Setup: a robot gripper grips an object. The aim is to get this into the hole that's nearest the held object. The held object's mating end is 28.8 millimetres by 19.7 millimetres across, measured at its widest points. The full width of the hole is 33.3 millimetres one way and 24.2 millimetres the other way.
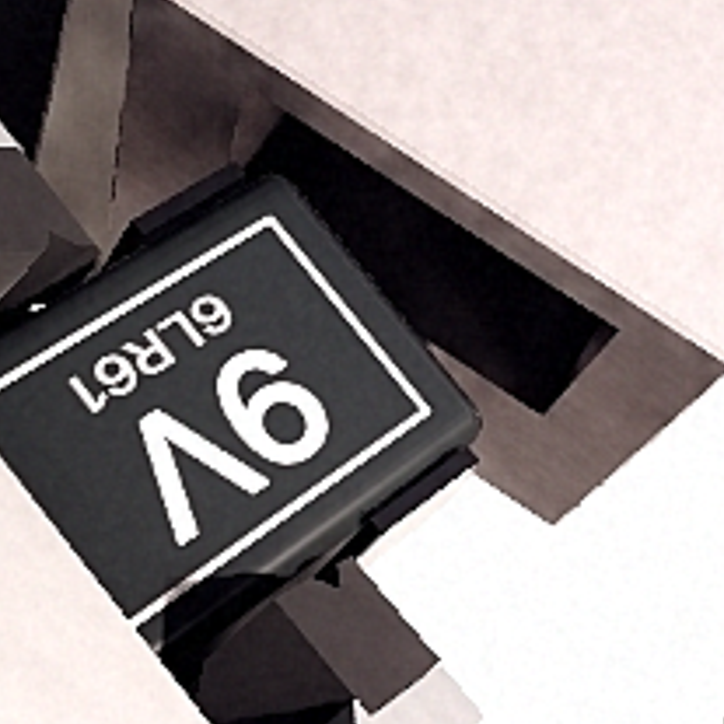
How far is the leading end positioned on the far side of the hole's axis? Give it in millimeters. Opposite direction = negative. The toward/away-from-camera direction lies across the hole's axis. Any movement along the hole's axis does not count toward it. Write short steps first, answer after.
Leading end at (354, 337), hole at (404, 261)
Gap along the axis ≈ 7.7 mm
Pushed straight in, it lands at (405, 262)
Its miss has a component of 0.2 px farther from the camera
Scale that way ≈ 4.69 px/mm
Offset = 0.2 / 4.69 = 0.0 mm
Answer: 0.0

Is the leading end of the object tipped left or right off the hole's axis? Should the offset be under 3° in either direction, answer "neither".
Right

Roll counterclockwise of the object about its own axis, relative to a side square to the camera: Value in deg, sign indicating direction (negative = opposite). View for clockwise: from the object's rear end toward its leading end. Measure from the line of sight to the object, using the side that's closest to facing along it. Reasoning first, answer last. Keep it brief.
Across its leading end, its midline runs from (241, 199) to (470, 480)
Square to the camera, that would run from (252, 186) to (456, 489)
So it's rolled about 10° counterclockwise
Answer: 10

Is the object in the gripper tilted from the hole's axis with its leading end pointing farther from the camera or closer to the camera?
Farther

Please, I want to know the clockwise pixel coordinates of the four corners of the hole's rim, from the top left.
(246, 84), (619, 330), (542, 416), (217, 202)

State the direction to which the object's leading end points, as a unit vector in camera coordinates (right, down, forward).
[0.70, -0.46, 0.55]

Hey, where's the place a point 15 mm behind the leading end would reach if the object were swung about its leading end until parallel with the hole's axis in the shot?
(249, 491)
